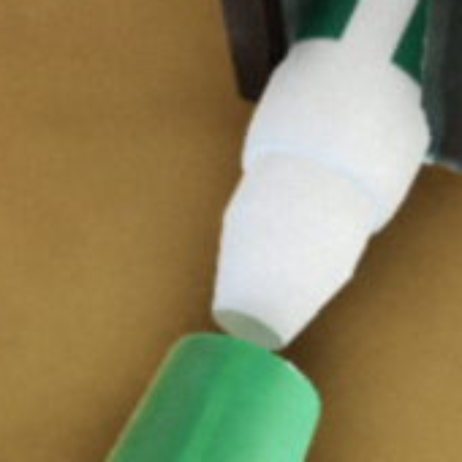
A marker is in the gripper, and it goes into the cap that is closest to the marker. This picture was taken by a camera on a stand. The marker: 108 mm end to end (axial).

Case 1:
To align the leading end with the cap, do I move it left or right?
right
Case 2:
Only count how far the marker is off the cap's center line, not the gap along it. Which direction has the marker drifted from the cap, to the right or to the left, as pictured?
It has drifted to the left.
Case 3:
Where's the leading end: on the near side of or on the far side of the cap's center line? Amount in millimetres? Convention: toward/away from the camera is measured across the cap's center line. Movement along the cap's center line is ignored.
0.3 mm to the near side
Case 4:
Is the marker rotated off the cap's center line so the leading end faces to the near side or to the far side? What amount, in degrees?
8 deg to the far side
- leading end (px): [248, 329]
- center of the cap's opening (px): [246, 380]
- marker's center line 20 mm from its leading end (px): [326, 164]
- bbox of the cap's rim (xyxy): [179, 336, 313, 420]
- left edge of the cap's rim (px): [179, 348]
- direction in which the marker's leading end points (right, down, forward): [-0.40, 0.90, -0.18]
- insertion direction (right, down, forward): [-0.37, 0.87, -0.32]
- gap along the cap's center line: 5.1 mm
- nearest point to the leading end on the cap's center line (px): [264, 339]
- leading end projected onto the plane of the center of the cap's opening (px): [229, 370]
